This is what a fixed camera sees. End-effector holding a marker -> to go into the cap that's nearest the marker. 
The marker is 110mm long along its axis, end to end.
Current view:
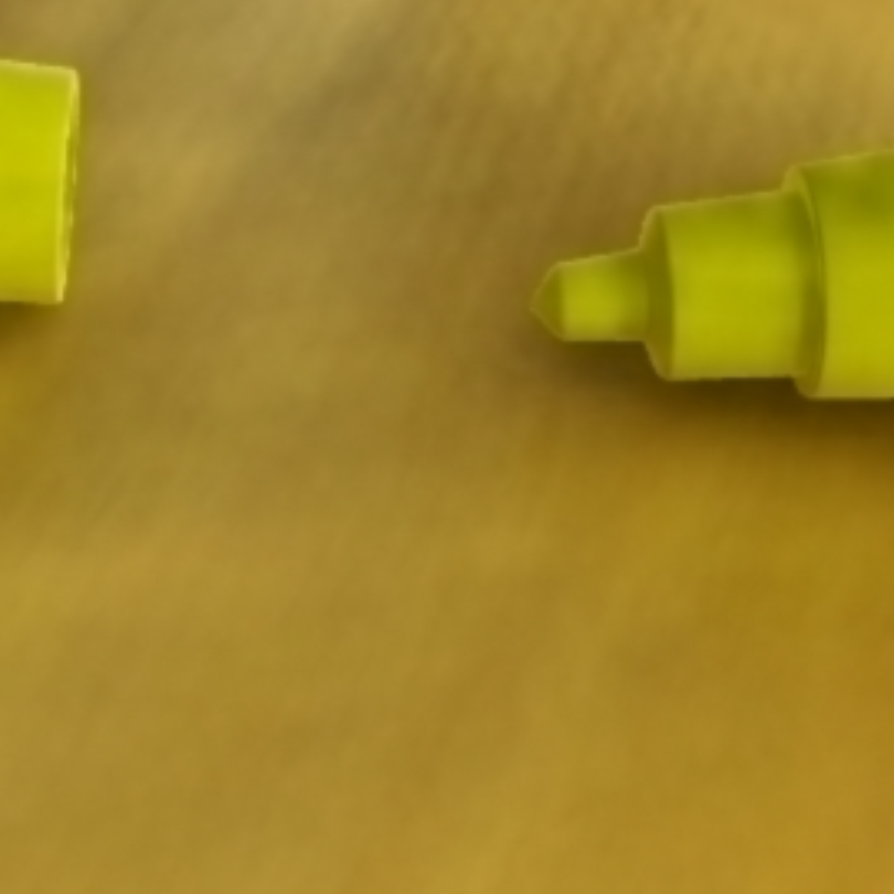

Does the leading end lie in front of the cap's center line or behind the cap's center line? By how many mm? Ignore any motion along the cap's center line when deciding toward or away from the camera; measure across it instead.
Can't tell exactly from this view: somewhere between 16.0 mm in front and 2.0 mm behind. I'd look again from closer, or from another side.
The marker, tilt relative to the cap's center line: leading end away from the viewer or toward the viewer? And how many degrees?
Away, 1 degree
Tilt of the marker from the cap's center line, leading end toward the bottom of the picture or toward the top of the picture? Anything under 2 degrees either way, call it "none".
Down
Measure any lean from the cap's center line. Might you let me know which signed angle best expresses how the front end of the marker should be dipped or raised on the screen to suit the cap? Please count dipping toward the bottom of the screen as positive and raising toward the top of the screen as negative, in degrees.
-10°
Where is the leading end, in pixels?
(528, 304)
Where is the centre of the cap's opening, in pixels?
(68, 187)
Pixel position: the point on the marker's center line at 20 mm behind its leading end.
(811, 281)
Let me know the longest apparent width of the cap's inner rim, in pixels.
193 px
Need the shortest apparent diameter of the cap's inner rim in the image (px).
10 px
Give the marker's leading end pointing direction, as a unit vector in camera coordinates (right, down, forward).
[-0.99, 0.09, -0.06]
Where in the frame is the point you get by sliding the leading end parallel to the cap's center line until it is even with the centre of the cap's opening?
(61, 260)
